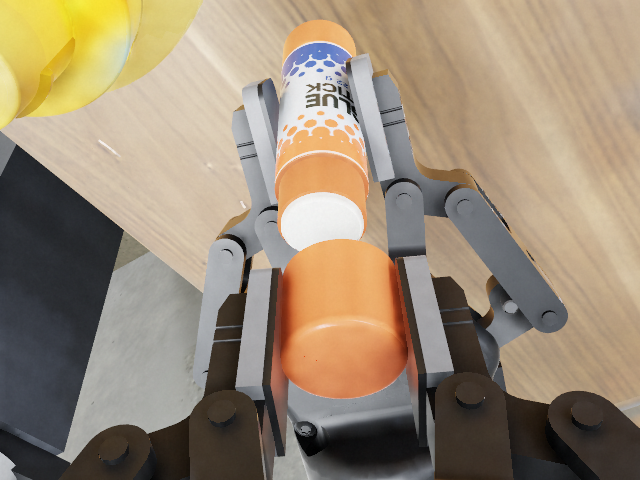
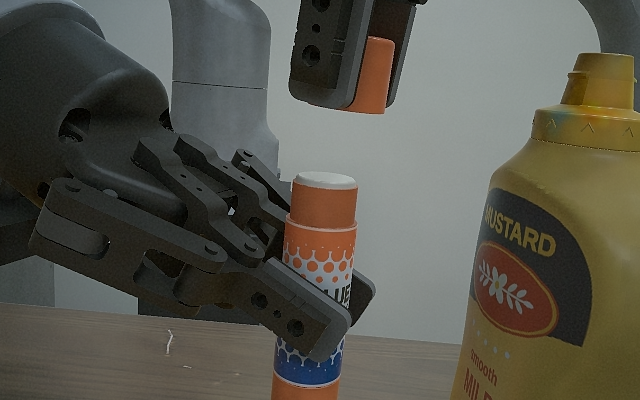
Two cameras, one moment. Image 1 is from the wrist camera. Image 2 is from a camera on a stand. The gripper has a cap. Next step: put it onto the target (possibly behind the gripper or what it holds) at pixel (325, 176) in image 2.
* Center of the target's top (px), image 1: x=322, y=230
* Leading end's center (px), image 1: x=339, y=281
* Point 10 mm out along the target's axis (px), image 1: x=323, y=256
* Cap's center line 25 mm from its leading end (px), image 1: x=344, y=365
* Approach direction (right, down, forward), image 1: [-0.02, -0.70, 0.71]
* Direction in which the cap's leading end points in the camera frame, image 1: [-0.02, -0.66, 0.75]
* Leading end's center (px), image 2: x=345, y=108
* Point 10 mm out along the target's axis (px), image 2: x=328, y=149
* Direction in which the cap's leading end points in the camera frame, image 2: [-0.13, 0.96, 0.24]
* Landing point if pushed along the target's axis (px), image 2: x=338, y=180
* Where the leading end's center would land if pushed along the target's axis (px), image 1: x=336, y=208

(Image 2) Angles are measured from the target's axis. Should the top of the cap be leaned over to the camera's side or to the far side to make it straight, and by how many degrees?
To the far side, 2 degrees.

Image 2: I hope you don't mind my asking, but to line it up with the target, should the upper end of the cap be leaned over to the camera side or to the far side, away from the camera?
Far side

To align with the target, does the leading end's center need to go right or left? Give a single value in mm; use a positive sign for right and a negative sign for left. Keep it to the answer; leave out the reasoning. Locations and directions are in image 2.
-5

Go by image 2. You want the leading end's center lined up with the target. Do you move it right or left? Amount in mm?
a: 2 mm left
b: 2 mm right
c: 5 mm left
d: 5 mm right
c

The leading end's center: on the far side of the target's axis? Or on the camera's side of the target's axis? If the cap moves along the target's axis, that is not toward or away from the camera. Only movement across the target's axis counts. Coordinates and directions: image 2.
Camera's side

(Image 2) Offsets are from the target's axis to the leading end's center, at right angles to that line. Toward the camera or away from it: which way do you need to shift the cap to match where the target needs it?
Away
